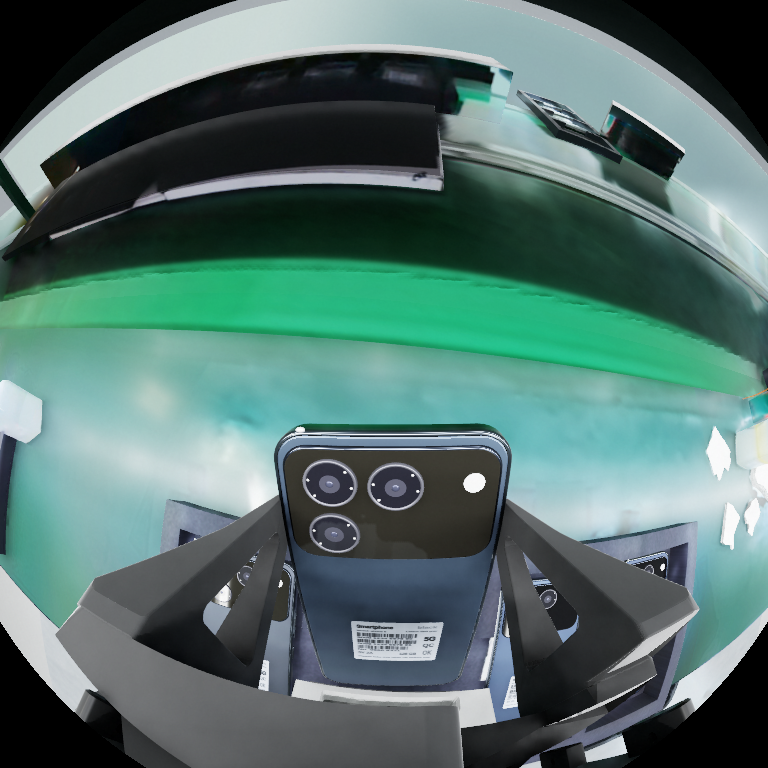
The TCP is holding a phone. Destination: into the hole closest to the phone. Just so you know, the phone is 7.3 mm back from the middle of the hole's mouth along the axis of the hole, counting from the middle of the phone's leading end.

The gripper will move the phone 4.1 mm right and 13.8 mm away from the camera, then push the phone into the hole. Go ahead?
No. That move goes the wrong way. Tilt the phone's tail end 7° right, pivoting on its leading end. Move the phone 4.1 mm right and 13.8 mm toward the camera. Then slide it straight in.

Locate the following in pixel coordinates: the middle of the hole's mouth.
[391, 704]

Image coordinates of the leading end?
[392, 681]

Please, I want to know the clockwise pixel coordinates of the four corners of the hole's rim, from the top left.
[321, 689], [459, 695], [461, 711], [318, 705]

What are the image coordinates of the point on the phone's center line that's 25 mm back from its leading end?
[392, 663]

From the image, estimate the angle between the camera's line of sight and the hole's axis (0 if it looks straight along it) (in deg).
21°

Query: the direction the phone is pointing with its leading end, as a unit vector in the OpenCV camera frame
[0.02, 0.99, 0.17]

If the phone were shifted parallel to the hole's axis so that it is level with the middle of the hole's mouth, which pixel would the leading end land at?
[390, 685]
